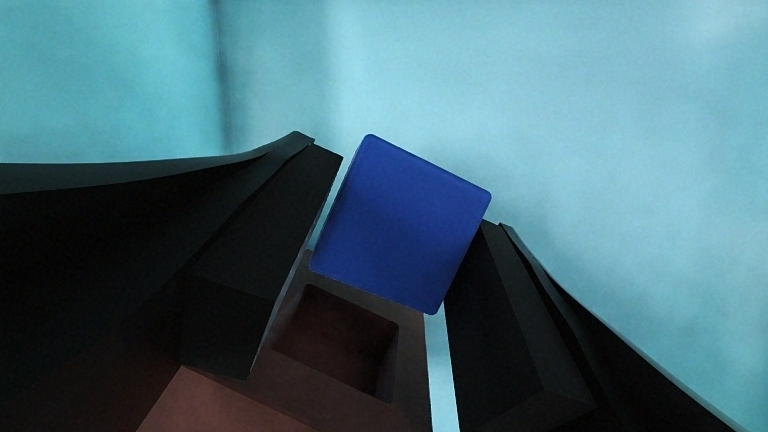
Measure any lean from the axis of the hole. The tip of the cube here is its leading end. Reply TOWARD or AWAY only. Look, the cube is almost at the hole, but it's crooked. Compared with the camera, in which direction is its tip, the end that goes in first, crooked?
TOWARD

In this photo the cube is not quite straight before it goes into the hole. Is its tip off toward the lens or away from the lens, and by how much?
Toward the lens, 6°
